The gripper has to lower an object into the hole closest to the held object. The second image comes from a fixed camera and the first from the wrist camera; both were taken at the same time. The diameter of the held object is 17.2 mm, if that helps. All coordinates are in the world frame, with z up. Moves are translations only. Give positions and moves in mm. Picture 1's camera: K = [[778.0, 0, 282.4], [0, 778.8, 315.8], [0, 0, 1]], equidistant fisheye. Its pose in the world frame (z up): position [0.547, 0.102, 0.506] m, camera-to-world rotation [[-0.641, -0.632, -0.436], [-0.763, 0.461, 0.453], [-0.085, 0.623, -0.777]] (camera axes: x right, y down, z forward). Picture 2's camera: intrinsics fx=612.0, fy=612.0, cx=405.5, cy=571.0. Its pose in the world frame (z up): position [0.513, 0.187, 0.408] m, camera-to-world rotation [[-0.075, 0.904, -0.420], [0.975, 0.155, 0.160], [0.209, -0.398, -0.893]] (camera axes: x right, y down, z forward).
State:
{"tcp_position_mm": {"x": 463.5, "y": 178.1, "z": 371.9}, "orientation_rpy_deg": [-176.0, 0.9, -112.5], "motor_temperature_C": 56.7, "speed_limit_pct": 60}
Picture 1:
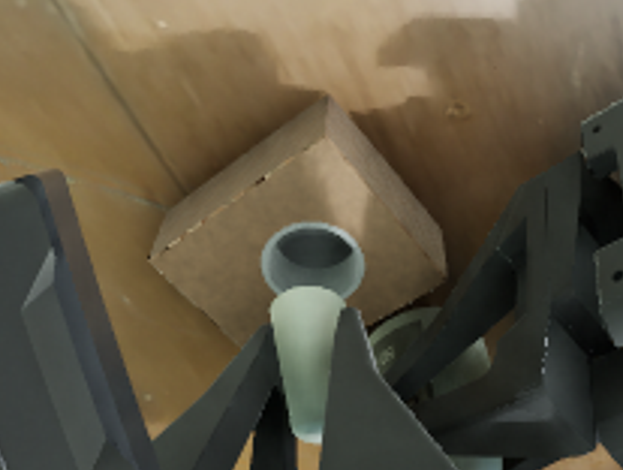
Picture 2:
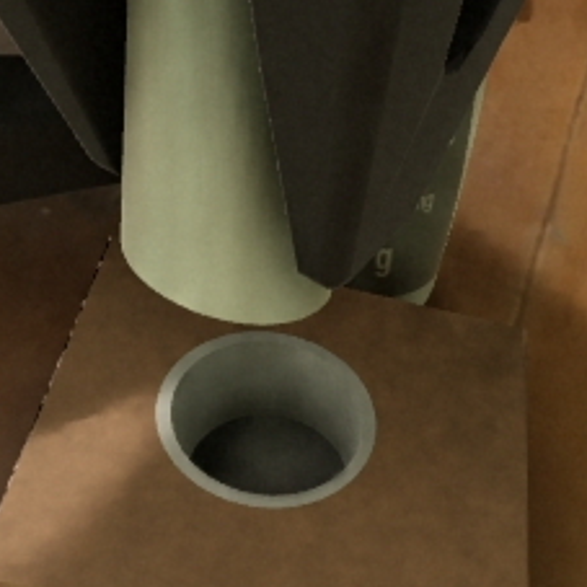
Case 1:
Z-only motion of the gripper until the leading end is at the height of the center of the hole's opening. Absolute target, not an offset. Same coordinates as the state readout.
{"x": 463.5, "y": 178.1, "z": 348.3}
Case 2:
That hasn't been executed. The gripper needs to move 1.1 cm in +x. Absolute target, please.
{"x": 474.5, "y": 178.1, "z": 371.9}
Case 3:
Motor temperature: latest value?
56.7 C
